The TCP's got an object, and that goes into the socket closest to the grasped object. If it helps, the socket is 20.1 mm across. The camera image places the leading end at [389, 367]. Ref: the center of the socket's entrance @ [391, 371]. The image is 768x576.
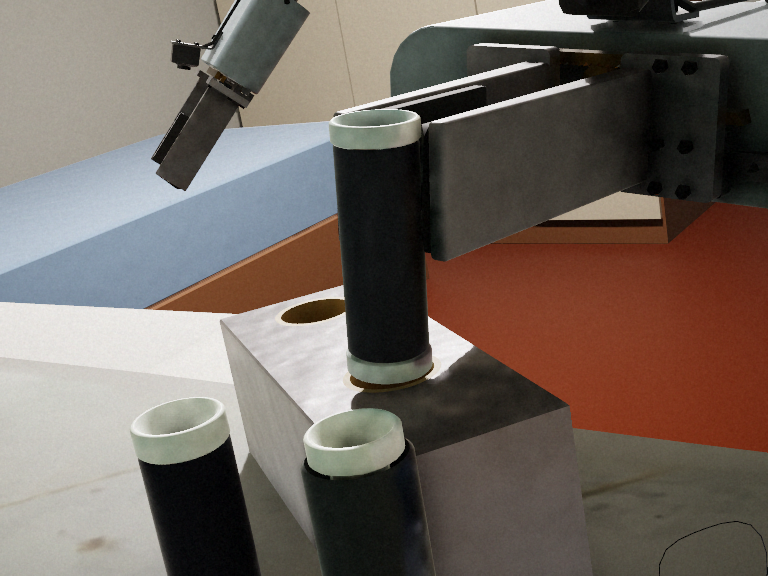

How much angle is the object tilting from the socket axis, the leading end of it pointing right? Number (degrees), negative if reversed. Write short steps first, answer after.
Leading end at [389, 367]
50 mm back along its center line: [376, 151]
If it were straight, that would be at [350, 152]
The difference has a component of 25.9 px right
At about 4.69 px/mm, that's 25.9 / 4.69 = 5.5 mm
Its rear end leans asin(5.5 / 50) = 6° that way, so its leading end points left
=> -6
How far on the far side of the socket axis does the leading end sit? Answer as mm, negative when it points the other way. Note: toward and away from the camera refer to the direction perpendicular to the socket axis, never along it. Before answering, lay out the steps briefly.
Leading end at [389, 367], socket at [391, 371]
Gap along the axis ≈ 4.4 mm
Pushed straight in, it lands at [393, 384]
Its miss has a component of 12.9 px toward the camera
Scale that way ≈ 1.58 px/mm
Offset = 12.9 / 1.58 = 8.2 mm
=> -8.2
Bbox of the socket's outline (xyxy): [349, 355, 434, 389]
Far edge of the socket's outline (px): [389, 357]
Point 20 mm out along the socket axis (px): [377, 291]
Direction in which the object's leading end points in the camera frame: [0.06, 0.94, 0.34]
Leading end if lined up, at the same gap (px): [388, 354]
